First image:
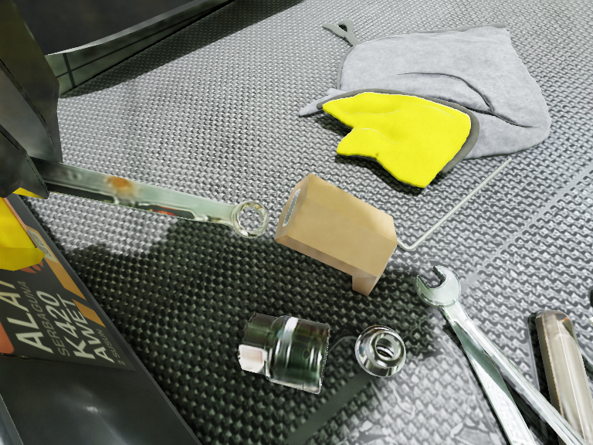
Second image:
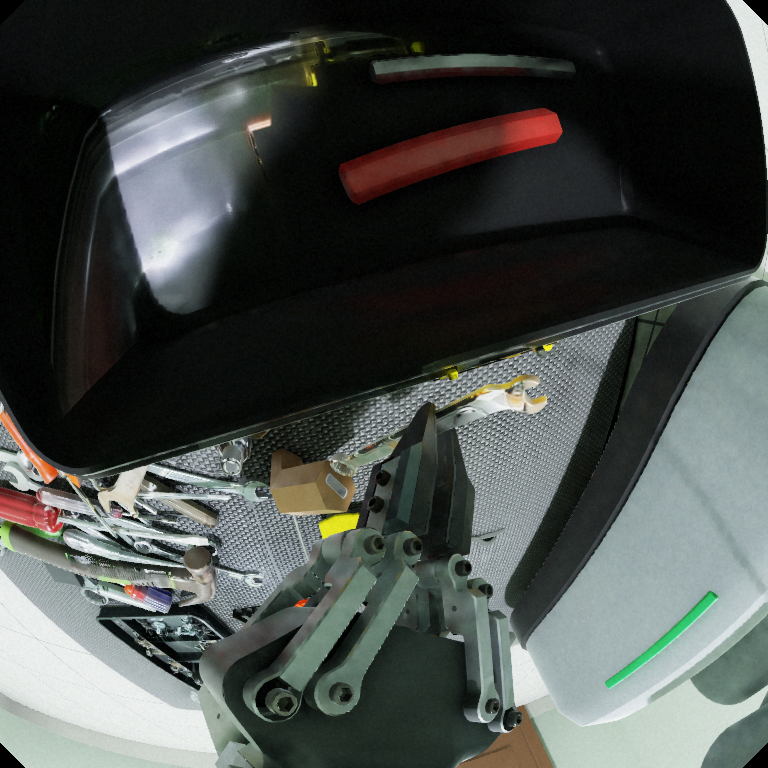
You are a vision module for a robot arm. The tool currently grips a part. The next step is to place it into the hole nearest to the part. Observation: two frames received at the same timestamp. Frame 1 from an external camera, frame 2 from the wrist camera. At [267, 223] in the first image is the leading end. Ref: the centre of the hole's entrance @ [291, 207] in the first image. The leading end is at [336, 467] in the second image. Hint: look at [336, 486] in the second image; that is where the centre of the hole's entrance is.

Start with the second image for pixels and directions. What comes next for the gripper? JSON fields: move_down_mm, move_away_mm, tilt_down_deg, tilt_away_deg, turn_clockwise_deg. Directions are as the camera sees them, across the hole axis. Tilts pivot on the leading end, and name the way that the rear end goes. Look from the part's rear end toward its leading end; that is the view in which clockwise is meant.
{"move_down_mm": 10.4, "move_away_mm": 3.4, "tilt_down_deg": 5, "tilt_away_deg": 13, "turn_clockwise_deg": 1}
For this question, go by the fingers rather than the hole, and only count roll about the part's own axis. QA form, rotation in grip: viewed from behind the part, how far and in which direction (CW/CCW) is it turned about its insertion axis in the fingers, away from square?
5° CW
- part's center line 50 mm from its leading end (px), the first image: [140, 192]
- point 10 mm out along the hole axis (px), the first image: [270, 197]
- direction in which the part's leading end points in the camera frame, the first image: [0.88, 0.23, 0.42]
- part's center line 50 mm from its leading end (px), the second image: [391, 446]
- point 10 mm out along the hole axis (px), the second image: [349, 484]
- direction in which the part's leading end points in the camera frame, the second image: [-0.61, 0.38, 0.70]
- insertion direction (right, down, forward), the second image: [-0.78, 0.29, 0.55]
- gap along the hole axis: 6.2 mm
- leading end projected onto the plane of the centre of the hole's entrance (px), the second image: [329, 469]
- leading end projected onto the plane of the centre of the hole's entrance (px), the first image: [280, 229]
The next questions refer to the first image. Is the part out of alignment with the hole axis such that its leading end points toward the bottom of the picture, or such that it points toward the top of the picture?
up
